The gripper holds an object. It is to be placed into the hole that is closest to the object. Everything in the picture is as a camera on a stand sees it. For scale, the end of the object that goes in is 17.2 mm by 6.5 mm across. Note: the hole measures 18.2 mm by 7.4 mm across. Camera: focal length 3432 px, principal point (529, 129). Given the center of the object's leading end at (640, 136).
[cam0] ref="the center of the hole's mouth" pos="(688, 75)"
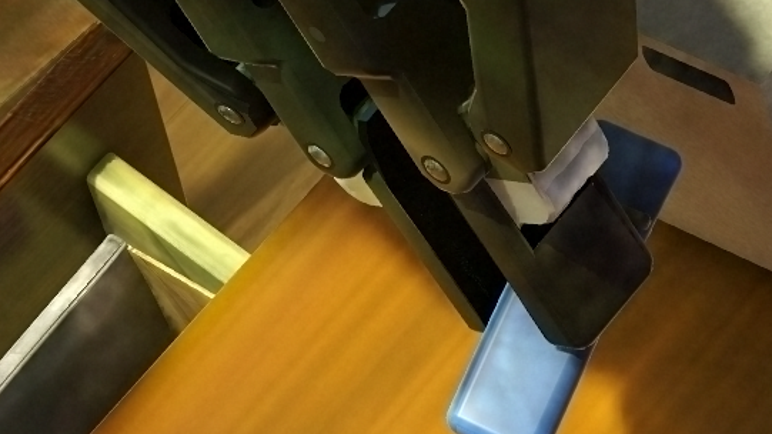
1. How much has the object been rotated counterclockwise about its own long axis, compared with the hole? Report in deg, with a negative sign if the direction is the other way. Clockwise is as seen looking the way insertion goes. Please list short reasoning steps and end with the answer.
Across its leading end, its midline runs from (595, 116) to (686, 156)
Matched to the hole, that would run from (597, 121) to (684, 151)
So it's rolled about 15° clockwise
Answer: -15
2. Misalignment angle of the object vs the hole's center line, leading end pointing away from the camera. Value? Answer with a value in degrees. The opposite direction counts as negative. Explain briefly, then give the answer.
If it were straight, the object would be seen about 68° from end-on
It's seen about 74° from end-on
Its rear end leans 74 - 68 = 6° farther from the camera, so its leading end points closer to the camera
Answer: -6
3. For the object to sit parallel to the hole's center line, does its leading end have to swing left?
No
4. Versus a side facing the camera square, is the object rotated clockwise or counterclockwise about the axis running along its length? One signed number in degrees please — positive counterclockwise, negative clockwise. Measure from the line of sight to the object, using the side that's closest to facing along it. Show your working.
Across its leading end, its midline runs from (595, 116) to (686, 156)
Square to the camera, that would run from (595, 113) to (685, 159)
So it's rolled about 12° counterclockwise
Answer: 12
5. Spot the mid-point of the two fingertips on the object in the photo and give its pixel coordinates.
(567, 301)
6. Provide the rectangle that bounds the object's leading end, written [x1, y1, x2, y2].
[594, 114, 686, 158]
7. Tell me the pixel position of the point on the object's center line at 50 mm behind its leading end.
(504, 405)
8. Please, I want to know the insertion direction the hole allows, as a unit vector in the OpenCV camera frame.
[0.56, -0.75, 0.35]
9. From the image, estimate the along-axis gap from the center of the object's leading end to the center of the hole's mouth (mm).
13.6 mm
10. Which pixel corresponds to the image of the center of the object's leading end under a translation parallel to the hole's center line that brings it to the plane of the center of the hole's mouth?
(685, 73)
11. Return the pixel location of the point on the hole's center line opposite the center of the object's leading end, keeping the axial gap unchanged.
(642, 137)
